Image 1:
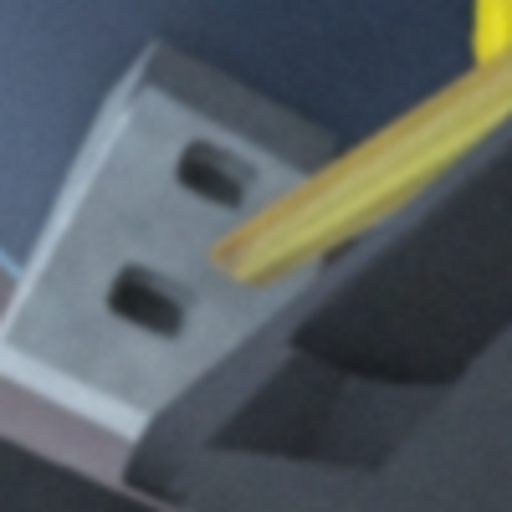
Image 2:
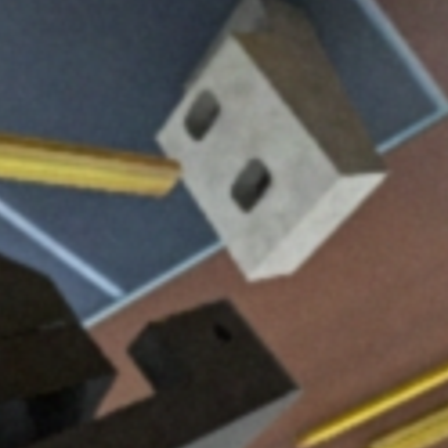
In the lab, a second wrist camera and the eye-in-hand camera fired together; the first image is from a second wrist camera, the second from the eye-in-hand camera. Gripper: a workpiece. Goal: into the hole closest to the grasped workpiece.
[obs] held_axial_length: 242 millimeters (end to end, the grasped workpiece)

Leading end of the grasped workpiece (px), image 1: (240, 264)
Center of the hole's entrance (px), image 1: (154, 300)
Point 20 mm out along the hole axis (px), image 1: (186, 274)
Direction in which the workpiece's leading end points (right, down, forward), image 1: [-0.57, 0.38, 0.73]
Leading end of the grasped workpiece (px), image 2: (169, 178)
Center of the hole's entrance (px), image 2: (250, 185)
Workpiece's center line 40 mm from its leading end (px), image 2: (38, 161)
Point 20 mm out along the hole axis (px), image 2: (198, 189)
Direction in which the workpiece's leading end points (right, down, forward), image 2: [0.79, 0.13, 0.61]
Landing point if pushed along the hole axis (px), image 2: (258, 171)
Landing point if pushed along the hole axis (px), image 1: (180, 310)
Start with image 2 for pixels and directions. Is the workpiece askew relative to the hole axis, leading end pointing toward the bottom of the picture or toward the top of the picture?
Down
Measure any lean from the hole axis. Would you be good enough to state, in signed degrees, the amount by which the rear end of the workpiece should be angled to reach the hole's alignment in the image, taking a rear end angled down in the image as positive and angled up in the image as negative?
+9°
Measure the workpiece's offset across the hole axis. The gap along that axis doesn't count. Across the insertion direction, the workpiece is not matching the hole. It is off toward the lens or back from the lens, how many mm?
Toward the lens, 3 mm.
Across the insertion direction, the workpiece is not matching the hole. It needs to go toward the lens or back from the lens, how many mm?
Back from the lens, 3 mm.
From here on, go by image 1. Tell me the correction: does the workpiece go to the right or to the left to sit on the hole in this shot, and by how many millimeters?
To the left, 5 millimeters
